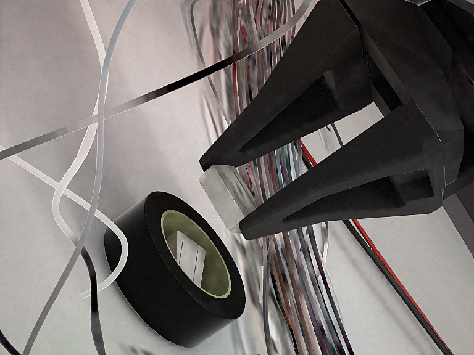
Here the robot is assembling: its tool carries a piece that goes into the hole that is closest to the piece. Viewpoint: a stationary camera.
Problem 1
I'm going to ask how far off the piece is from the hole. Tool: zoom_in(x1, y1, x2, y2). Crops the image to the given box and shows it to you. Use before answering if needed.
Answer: zoom_in(60, 110, 280, 330)
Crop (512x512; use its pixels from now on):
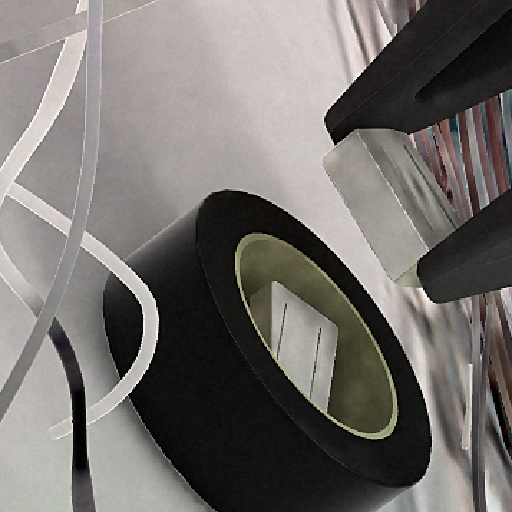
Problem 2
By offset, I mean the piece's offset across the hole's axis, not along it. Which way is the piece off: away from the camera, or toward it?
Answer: away
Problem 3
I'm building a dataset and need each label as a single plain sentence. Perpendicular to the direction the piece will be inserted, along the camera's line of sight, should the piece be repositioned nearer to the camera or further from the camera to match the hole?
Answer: It should be repositioned nearer to the camera.
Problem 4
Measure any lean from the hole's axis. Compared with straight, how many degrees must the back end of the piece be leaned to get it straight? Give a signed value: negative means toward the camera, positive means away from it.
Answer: -2°
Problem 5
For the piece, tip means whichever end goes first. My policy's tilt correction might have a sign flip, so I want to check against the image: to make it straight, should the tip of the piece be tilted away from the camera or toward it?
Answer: The tip should be tilted away from the camera.
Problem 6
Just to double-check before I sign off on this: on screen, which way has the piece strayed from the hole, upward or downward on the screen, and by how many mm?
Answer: Upward, 8.9 mm
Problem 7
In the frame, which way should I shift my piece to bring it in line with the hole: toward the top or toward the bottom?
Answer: bottom
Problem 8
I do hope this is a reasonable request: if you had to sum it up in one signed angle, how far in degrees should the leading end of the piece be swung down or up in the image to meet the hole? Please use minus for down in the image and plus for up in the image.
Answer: +3°
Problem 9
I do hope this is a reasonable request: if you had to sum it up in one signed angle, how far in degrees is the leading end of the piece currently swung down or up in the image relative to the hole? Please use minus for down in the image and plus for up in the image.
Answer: -3°
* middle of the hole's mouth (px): (318, 334)
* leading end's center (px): (379, 221)
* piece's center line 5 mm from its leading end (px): (402, 203)
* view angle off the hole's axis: 67°
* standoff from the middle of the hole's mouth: 17.0 mm
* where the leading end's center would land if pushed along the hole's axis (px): (301, 279)
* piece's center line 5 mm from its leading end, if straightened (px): (403, 204)
